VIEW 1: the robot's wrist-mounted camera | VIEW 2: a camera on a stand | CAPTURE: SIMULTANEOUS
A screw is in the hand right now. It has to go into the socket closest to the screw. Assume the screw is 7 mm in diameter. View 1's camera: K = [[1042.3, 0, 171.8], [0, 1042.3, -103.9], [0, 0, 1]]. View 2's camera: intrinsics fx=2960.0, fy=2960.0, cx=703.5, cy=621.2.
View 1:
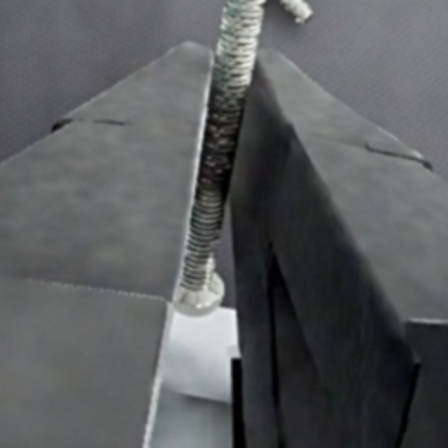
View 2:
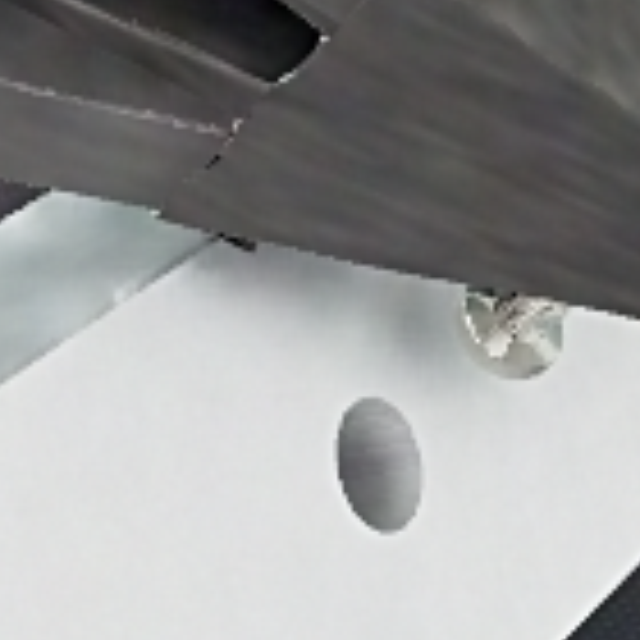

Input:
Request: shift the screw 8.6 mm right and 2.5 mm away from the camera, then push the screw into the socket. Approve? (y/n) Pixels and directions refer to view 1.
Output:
No. Tilt the screw's tail end 4° left and 26° away from the camera, pivoting on its leading end. Then make that move, and guide it straight in.
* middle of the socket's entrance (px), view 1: (260, 356)
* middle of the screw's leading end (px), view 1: (189, 302)
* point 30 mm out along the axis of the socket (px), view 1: (288, 88)
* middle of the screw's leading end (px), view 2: (493, 340)
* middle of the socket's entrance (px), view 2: (380, 465)
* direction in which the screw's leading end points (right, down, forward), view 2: [-0.55, 0.42, 0.73]
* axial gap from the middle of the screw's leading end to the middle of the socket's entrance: 5.3 mm
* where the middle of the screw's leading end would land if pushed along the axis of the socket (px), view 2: (424, 355)
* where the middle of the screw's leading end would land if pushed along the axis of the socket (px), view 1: (184, 351)
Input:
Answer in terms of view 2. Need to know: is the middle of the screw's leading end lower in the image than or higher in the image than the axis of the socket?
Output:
higher
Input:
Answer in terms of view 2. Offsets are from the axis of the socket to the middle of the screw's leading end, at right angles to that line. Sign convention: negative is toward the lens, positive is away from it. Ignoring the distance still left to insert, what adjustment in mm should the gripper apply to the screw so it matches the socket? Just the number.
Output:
-6.7
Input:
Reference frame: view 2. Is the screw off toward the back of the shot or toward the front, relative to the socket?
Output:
Toward the back
